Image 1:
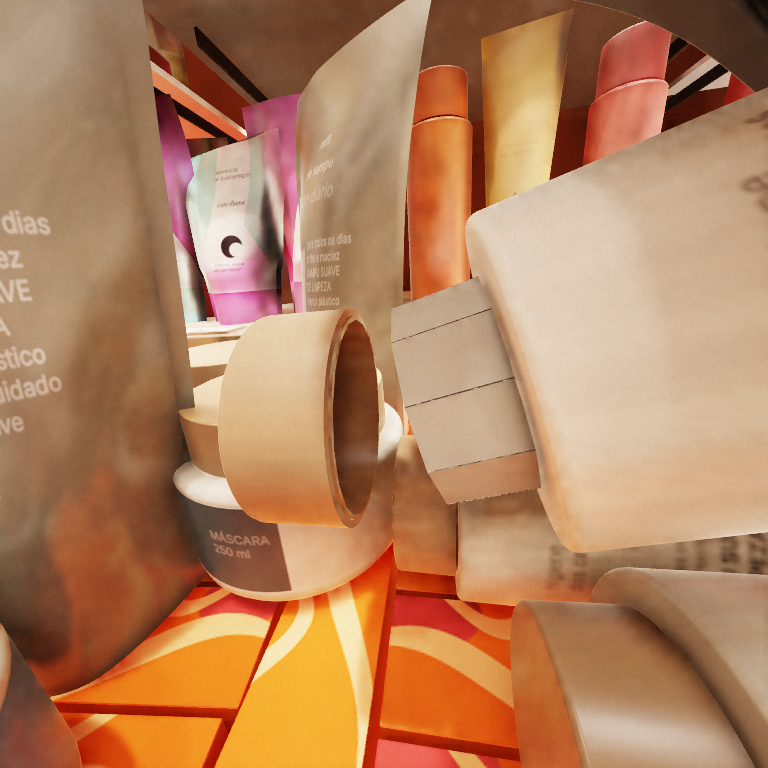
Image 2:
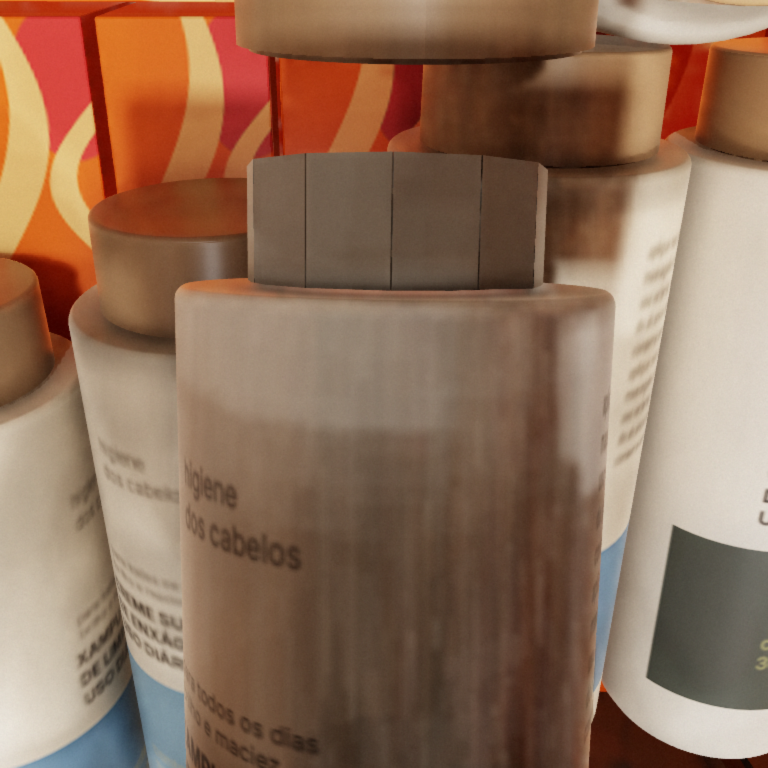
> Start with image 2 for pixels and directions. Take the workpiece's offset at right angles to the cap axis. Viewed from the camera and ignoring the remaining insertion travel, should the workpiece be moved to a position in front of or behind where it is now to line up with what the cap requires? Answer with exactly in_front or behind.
behind
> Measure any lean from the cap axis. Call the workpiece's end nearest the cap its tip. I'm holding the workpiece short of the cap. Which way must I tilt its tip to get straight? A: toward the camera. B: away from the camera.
A
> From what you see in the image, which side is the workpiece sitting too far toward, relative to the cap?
The left
